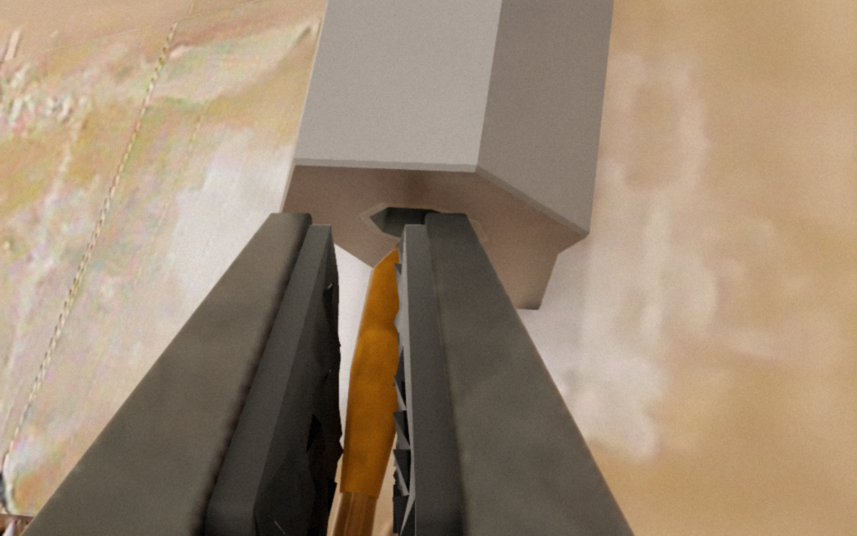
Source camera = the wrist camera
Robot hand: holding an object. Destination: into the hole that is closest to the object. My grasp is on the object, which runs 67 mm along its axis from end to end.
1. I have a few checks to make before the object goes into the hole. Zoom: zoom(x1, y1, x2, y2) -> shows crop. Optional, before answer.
zoom(190, 160, 540, 510)
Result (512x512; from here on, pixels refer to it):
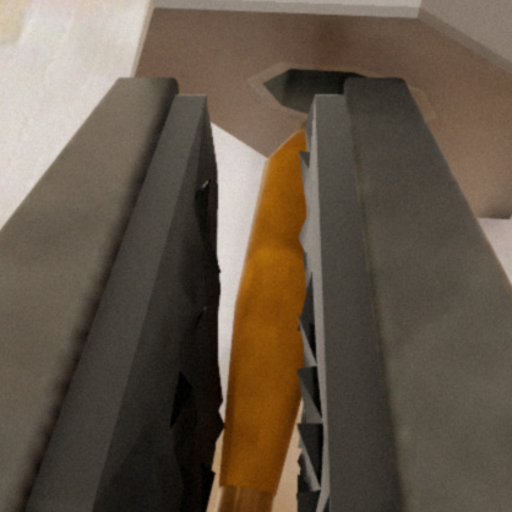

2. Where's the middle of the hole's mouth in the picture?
(342, 99)

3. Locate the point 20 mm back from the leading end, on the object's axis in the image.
(271, 352)

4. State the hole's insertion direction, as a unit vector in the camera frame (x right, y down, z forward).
[0.16, -0.95, 0.28]

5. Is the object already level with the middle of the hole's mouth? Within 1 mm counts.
yes

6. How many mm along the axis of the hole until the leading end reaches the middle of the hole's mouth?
0 mm

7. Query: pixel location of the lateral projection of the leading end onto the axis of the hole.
(341, 104)

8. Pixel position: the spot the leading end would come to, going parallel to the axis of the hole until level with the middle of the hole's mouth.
(314, 108)

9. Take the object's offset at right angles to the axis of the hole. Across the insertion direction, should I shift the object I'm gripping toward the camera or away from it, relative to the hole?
I should shift it toward the camera.

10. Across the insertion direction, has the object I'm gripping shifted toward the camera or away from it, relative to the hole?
It has shifted away from the camera.

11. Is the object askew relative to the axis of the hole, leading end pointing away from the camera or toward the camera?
away

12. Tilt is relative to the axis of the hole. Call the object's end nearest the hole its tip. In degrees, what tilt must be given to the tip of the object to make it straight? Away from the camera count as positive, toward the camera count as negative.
-10°
